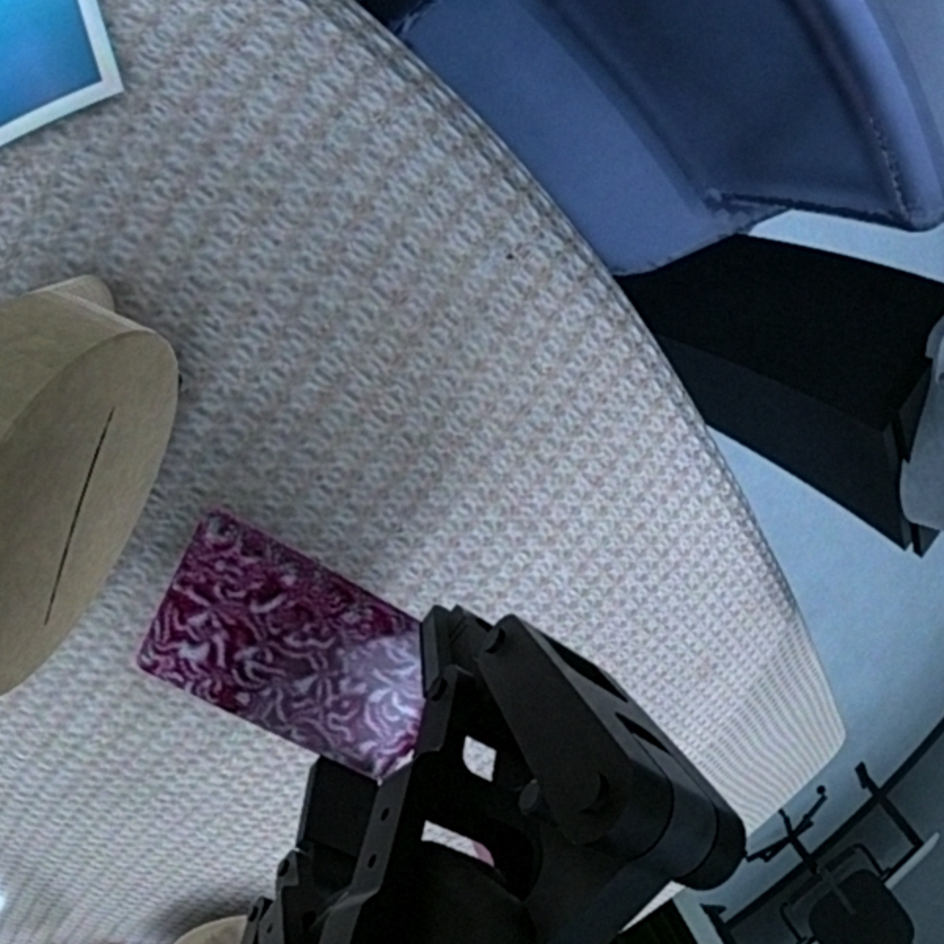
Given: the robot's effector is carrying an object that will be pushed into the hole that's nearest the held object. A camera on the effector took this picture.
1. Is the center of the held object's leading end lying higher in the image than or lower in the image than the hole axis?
lower

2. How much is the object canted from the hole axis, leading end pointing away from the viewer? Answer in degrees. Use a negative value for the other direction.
-6

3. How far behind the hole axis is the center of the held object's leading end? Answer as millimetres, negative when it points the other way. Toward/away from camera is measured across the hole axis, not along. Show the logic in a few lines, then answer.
Leading end at (167, 590), hole at (73, 524)
Gap along the axis ≈ 20.2 mm
Pushed straight in, it lands at (106, 556)
Its miss has a component of 43.3 px away from the viewer
Scale that way ≈ 1.28 px/mm
Offset = 43.3 / 1.28 = 33.8 mm
Answer: 33.8
